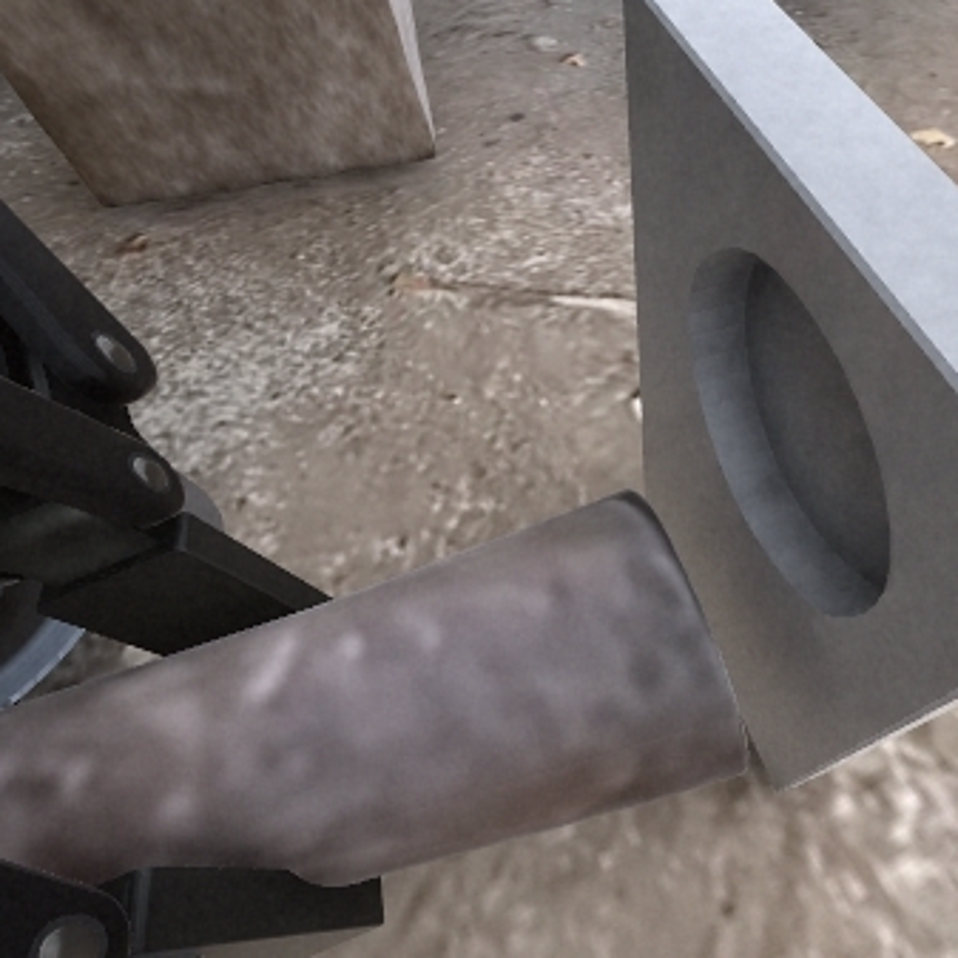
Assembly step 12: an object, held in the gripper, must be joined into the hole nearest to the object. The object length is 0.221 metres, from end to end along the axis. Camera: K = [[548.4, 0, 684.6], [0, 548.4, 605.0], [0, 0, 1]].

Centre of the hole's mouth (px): (766, 437)
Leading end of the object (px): (683, 622)
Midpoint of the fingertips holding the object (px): (320, 775)
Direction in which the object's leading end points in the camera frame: [0.93, -0.33, 0.18]
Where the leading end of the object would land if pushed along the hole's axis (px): (759, 595)

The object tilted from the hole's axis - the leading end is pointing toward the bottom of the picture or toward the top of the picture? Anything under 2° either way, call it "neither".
neither

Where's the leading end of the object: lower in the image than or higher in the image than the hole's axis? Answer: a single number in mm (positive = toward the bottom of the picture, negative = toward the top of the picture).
23.7

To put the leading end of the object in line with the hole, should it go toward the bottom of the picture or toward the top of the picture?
Up

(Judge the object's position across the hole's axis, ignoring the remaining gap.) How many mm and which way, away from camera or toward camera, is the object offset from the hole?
24.0 mm away from the camera.

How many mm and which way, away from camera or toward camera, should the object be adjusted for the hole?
24.0 mm toward the camera.
